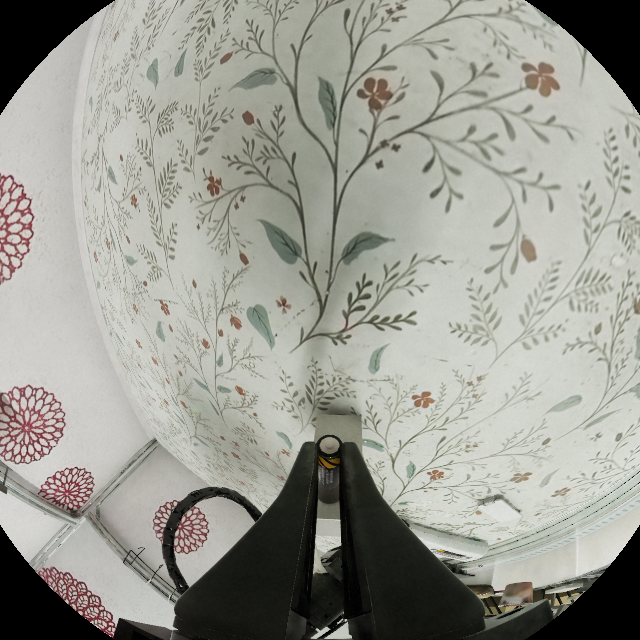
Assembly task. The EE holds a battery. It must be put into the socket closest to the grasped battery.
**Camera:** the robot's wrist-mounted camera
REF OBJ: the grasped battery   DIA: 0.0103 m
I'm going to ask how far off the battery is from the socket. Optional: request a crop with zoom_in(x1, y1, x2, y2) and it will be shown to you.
zoom_in(270, 430, 370, 530)
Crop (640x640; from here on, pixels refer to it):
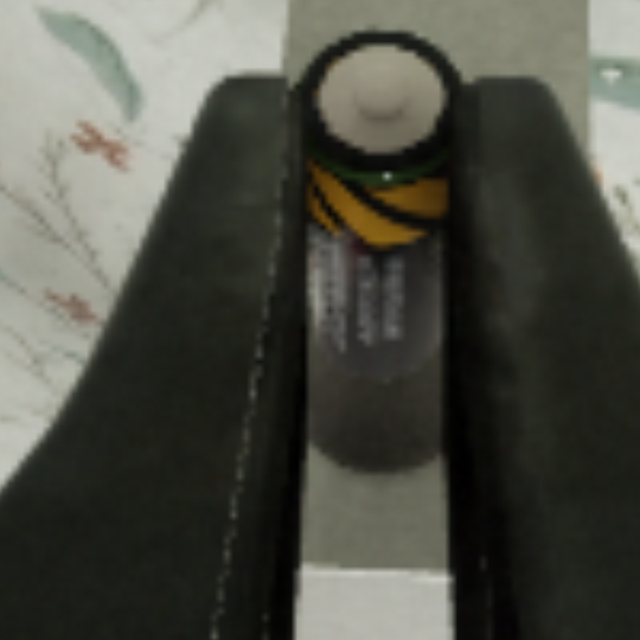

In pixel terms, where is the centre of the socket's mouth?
(380, 396)

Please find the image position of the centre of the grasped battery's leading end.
(379, 324)

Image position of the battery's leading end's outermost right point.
(443, 325)

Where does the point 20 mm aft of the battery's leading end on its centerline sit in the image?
(380, 237)

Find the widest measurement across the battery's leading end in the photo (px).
129

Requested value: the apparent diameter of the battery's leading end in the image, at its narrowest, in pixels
114

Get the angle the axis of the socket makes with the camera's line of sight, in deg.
22.5

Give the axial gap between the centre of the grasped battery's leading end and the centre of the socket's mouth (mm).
15.8

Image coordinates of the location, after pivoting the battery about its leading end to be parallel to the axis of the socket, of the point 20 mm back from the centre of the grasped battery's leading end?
(382, 210)

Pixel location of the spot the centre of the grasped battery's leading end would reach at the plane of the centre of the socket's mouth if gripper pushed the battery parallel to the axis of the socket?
(376, 395)

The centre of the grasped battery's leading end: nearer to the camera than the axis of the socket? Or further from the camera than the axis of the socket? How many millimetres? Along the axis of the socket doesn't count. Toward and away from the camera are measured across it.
0.1 mm further

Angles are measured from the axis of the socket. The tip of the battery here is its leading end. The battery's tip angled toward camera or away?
away

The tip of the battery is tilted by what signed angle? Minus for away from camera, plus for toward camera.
-6.4°

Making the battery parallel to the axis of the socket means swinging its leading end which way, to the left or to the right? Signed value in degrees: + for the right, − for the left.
-0.4

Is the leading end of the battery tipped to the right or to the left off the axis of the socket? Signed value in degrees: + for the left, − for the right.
-0.4
